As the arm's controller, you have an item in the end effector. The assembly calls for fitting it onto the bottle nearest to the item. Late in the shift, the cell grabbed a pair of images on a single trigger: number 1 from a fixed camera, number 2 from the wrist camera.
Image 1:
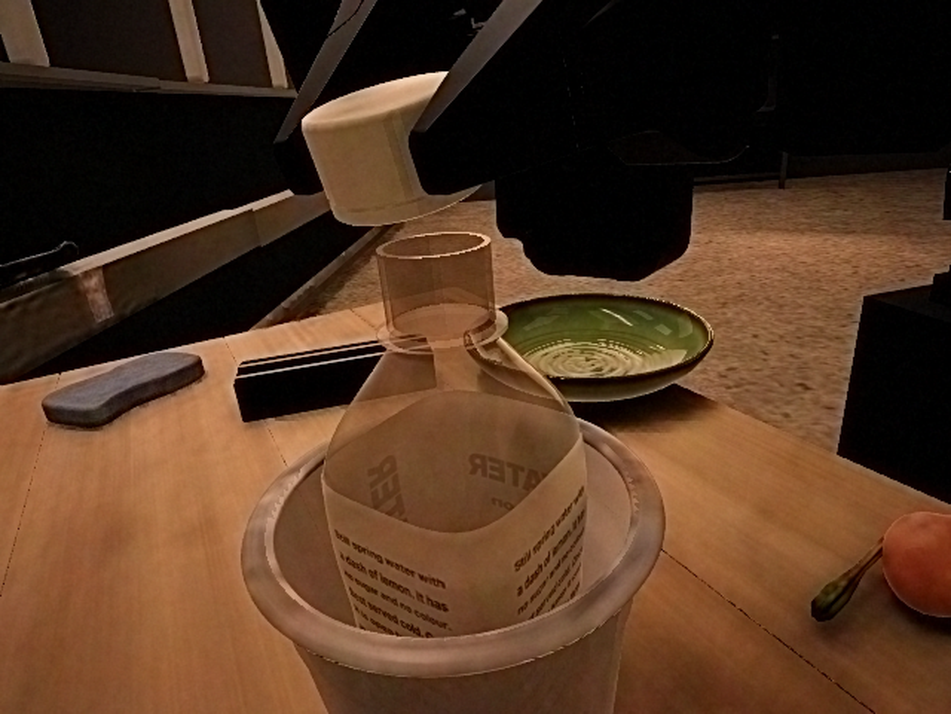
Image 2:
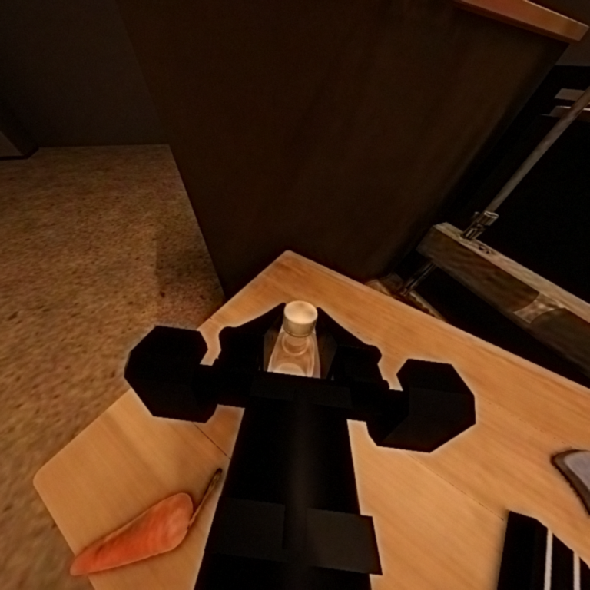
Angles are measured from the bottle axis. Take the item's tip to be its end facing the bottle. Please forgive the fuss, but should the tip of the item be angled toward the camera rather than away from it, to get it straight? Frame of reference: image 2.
No
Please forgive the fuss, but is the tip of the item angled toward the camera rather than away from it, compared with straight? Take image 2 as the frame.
Yes
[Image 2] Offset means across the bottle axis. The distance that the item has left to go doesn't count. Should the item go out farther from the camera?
No
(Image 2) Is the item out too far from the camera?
Yes
